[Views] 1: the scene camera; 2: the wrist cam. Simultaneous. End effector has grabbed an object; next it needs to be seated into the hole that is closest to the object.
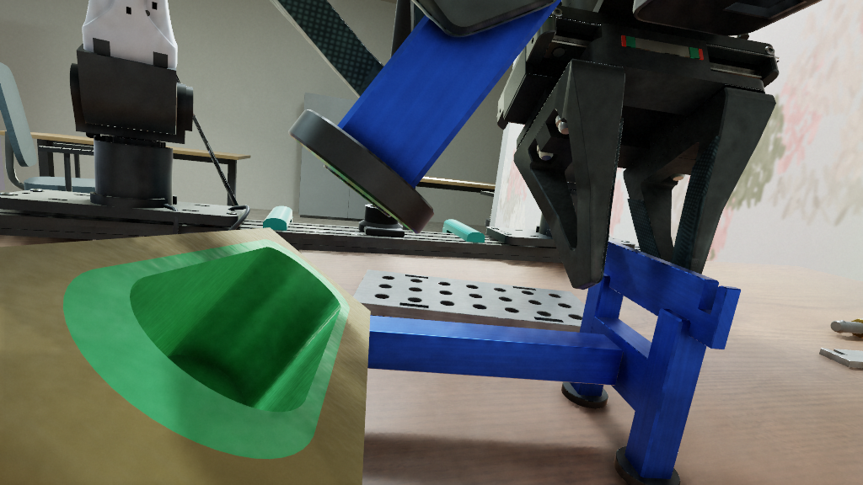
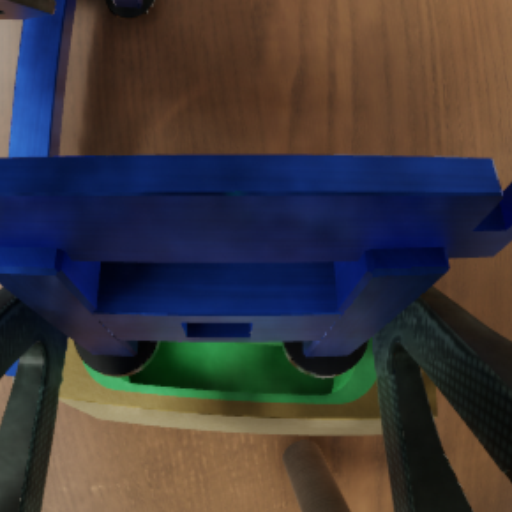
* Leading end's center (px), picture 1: [356, 190]
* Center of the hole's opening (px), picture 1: [279, 298]
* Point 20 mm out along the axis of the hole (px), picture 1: [347, 222]
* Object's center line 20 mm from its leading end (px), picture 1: [416, 113]
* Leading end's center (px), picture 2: [220, 337]
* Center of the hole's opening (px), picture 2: [229, 350]
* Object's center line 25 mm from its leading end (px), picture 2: [218, 311]
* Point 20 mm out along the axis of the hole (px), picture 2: [228, 332]
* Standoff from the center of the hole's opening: 25.9 mm
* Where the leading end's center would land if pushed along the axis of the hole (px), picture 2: [222, 360]
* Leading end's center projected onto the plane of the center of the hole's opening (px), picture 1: [269, 286]
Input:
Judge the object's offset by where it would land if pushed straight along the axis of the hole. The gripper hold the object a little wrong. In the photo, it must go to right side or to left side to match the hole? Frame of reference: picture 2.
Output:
Right side
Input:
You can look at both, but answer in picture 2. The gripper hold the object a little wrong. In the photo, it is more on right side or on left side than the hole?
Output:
Left side
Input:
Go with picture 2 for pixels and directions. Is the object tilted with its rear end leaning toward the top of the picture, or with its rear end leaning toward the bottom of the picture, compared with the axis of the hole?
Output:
Down
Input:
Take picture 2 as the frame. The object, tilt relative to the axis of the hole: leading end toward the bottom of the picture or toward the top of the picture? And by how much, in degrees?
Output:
4 degrees up
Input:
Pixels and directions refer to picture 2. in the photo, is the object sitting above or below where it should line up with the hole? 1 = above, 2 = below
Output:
2
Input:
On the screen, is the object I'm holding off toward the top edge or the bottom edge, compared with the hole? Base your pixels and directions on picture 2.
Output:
bottom
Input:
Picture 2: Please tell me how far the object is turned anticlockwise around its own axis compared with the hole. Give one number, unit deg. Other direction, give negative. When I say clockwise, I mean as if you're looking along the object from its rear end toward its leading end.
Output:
4
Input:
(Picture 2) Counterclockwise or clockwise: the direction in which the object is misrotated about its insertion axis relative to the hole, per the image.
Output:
counterclockwise
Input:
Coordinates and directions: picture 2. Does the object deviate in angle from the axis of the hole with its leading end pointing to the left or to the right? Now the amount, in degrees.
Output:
1 degree left
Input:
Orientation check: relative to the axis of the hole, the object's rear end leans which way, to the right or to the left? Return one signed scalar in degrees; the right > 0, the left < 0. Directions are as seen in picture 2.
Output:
1
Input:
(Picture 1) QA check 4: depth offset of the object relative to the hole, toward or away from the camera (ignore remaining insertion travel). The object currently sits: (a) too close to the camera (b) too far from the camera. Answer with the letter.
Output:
b
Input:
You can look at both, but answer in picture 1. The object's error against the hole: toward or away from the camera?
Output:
Away
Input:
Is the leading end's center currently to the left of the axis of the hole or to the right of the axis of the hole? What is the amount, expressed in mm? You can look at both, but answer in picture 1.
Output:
2.9 mm left
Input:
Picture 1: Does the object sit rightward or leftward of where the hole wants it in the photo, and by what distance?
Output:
Leftward, 2.9 mm
